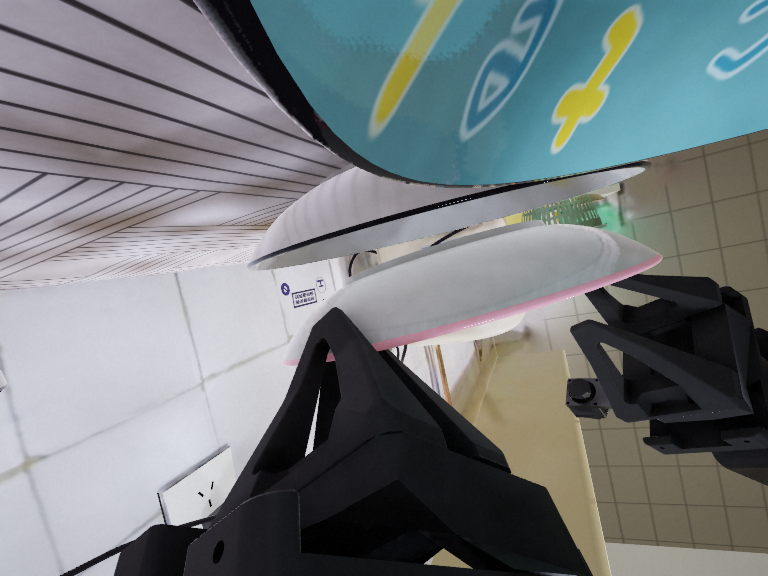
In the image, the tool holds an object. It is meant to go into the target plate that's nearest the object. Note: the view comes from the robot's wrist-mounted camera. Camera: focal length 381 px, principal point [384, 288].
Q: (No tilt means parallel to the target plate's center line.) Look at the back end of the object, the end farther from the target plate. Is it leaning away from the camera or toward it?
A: Toward it
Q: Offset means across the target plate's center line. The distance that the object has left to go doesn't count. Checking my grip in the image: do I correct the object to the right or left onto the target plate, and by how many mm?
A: Right, 1 mm
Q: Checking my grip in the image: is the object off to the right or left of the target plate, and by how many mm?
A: Left, 1 mm
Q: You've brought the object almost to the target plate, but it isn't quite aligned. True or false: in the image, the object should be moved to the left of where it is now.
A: False
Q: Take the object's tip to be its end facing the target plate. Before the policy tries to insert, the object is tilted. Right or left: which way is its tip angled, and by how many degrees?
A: Left, 4 degrees
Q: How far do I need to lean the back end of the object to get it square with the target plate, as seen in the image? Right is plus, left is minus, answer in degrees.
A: -4°
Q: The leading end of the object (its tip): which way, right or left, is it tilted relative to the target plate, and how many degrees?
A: Left, 4°
